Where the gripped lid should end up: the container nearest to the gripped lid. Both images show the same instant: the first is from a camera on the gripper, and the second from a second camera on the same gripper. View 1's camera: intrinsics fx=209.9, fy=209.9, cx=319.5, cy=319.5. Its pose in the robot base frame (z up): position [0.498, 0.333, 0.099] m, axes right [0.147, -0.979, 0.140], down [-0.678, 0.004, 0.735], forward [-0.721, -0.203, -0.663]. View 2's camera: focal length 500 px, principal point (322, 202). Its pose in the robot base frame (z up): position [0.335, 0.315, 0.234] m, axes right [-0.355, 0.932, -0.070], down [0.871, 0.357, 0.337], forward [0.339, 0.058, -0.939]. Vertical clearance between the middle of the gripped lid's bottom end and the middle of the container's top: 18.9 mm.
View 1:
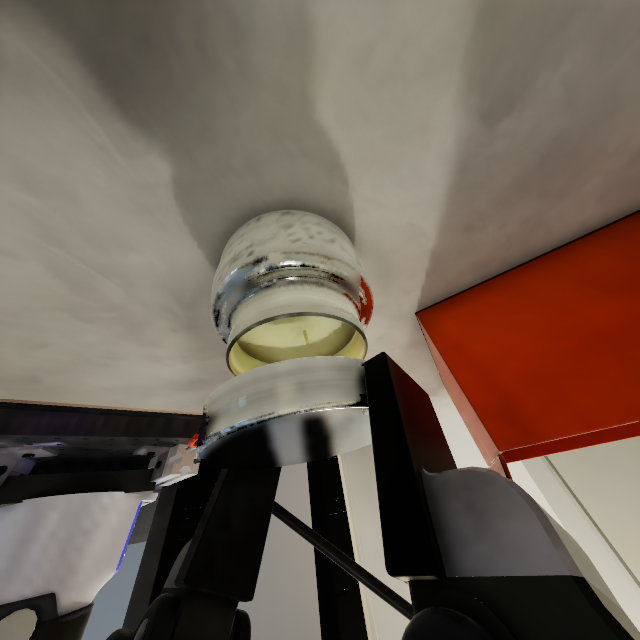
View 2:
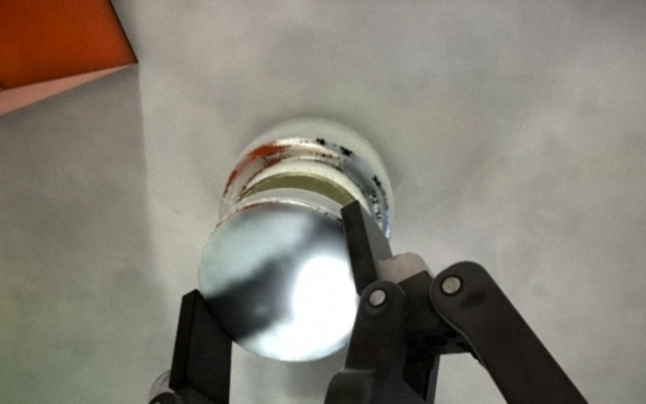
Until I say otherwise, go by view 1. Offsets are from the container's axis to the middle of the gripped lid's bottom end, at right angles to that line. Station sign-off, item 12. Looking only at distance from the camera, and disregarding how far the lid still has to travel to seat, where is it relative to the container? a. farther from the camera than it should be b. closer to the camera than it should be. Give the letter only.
b
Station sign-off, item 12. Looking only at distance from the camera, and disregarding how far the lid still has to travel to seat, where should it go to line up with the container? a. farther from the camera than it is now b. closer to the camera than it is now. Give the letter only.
a
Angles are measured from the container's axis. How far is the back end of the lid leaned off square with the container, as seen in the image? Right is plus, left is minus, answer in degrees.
2°
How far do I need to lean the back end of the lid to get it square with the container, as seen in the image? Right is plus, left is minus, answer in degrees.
-2°
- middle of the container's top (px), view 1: (300, 362)
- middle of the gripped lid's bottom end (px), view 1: (303, 404)
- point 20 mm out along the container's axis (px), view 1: (304, 410)
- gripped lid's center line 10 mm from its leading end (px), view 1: (307, 435)
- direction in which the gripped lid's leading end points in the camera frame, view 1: [-0.17, -0.73, 0.66]
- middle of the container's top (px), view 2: (298, 242)
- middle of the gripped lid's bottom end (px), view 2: (291, 269)
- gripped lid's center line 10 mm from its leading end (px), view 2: (287, 282)
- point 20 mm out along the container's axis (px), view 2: (291, 265)
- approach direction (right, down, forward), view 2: [0.07, -0.34, 0.94]
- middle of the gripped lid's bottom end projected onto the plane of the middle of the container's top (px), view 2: (297, 247)
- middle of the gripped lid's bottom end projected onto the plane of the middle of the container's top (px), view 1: (299, 359)
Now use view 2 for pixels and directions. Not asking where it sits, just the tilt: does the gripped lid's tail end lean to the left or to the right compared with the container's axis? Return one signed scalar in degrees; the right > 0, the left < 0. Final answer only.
-2
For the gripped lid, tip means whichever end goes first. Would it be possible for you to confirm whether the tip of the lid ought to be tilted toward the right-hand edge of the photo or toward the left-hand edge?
It ought to be tilted toward the left-hand edge.
